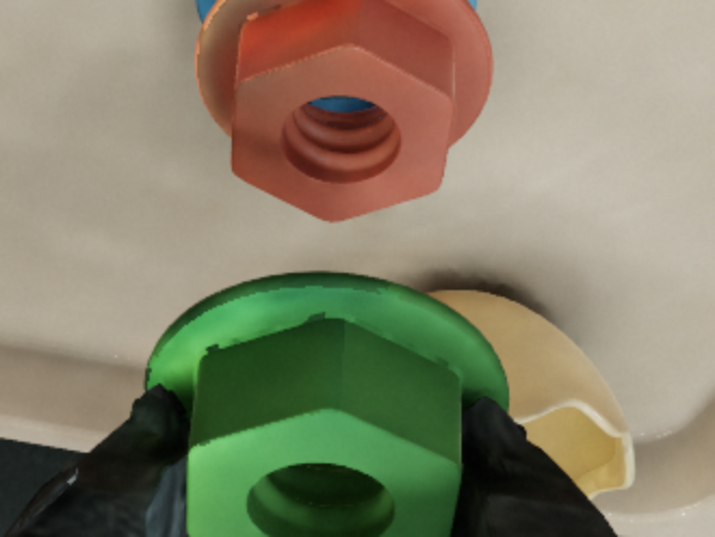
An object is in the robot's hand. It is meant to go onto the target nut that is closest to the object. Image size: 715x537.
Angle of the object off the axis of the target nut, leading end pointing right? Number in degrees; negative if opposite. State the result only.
0.3
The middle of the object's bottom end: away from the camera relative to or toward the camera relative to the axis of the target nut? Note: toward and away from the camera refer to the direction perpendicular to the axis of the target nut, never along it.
away
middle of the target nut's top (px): (340, 141)
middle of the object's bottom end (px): (326, 389)
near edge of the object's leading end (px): (331, 265)
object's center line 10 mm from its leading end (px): (321, 478)
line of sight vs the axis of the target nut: 43.1°
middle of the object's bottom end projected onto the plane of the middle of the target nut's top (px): (336, 155)
